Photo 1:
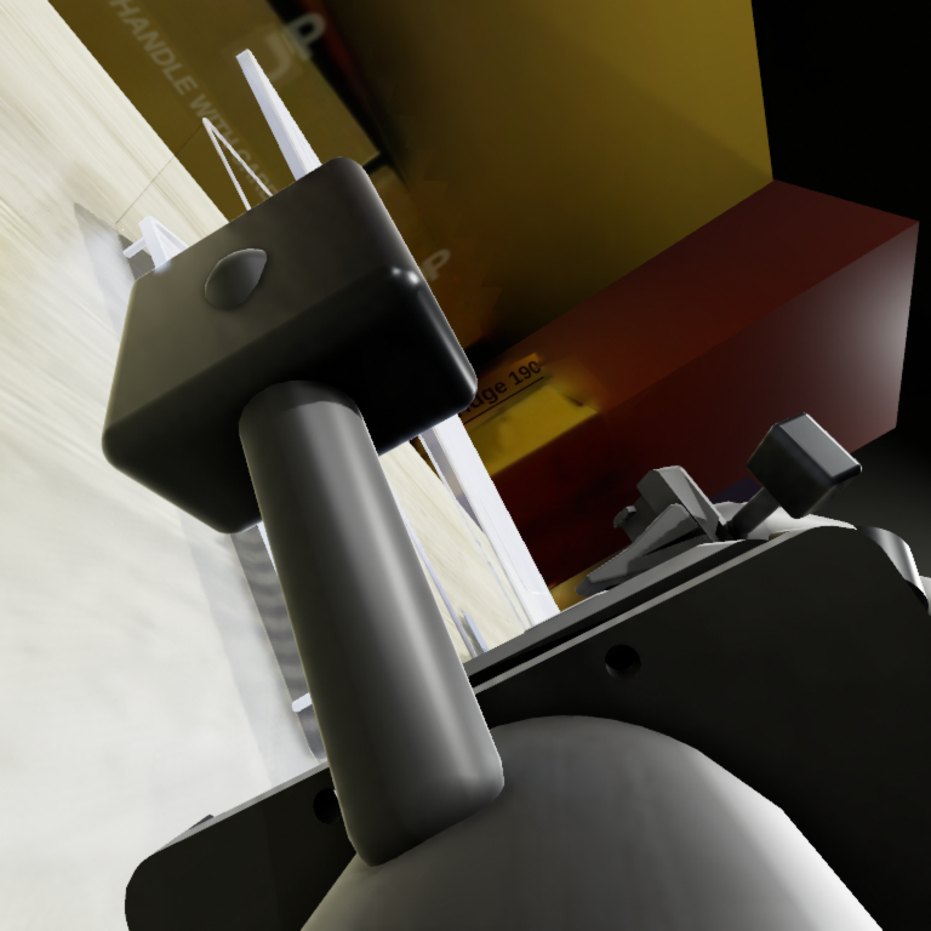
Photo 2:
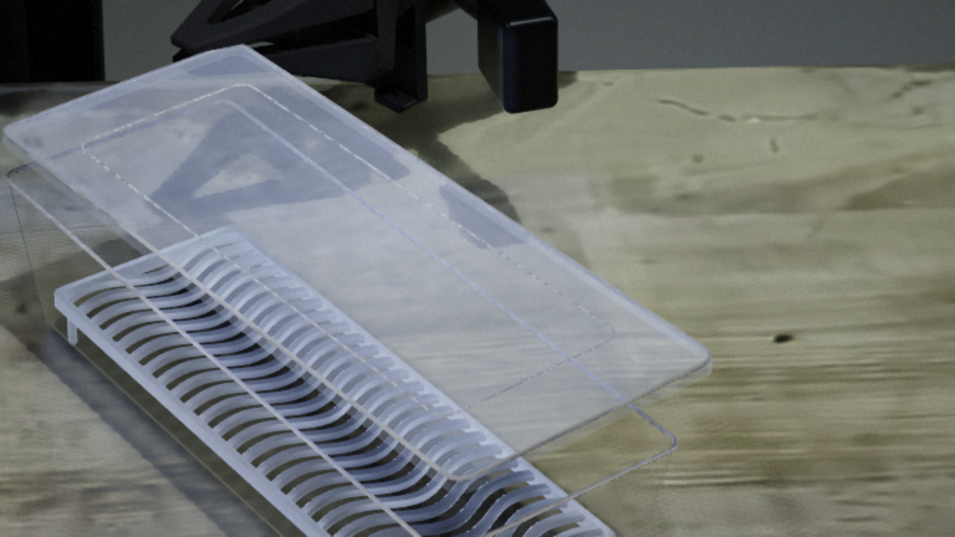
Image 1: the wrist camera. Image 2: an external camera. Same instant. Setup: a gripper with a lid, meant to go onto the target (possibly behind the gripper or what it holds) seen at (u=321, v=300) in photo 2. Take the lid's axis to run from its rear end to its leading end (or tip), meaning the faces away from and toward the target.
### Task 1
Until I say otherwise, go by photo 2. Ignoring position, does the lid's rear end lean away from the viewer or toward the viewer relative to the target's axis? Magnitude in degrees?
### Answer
1° away
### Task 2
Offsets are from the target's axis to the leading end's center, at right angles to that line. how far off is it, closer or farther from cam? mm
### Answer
farther, 4.8 mm
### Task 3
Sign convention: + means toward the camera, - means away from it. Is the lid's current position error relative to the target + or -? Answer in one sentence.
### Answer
The error is -.
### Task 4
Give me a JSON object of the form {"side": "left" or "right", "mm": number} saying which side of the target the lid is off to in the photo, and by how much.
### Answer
{"side": "right", "mm": 4.4}
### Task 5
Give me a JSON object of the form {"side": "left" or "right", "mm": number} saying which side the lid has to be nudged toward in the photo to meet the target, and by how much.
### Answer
{"side": "left", "mm": 4.4}
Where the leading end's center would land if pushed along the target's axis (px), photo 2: [334, 293]
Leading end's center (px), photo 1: [406, 364]
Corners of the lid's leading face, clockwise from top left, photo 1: [232, 50], [346, 222], [570, 662], [551, 708]
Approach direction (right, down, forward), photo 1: [-0.85, 0.52, 0.11]
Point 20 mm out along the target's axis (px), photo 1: [411, 367]
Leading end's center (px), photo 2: [334, 248]
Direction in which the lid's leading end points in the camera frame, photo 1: [-0.87, 0.48, 0.09]
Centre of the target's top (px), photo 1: [375, 390]
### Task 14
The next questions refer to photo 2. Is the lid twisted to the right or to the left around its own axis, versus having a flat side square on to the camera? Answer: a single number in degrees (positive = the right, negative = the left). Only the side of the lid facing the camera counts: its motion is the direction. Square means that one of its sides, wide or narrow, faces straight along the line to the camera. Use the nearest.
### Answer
34
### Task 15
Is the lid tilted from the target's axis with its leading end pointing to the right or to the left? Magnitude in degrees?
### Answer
3° right
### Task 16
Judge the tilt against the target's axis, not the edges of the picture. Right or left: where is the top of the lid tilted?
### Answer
left
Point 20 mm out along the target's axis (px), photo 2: [322, 254]
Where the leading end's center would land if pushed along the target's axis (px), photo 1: [370, 387]
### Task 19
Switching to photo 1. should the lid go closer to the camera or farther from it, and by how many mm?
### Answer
farther from the camera, 6.2 mm
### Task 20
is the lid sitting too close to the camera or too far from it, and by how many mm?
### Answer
too close to the camera, 6.2 mm
